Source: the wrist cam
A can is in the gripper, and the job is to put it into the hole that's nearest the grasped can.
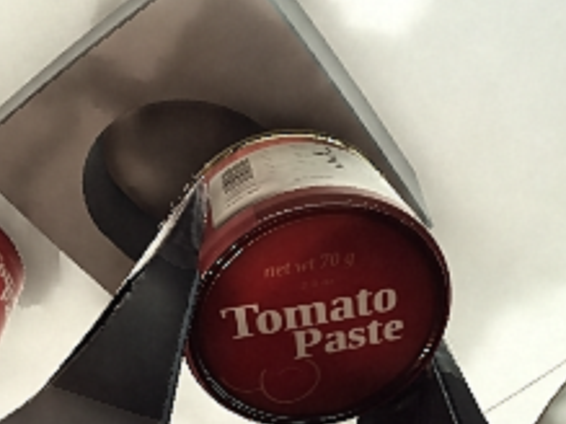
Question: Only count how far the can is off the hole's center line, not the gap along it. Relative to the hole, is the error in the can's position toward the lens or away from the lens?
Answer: Away from the lens
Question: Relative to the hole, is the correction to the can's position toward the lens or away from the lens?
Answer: Toward the lens
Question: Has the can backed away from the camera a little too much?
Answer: Yes
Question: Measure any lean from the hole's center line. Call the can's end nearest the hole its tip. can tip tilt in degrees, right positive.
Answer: -7.0
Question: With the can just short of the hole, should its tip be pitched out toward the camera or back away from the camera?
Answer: Out toward the camera
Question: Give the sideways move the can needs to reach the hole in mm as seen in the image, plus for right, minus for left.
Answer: -24.7 mm
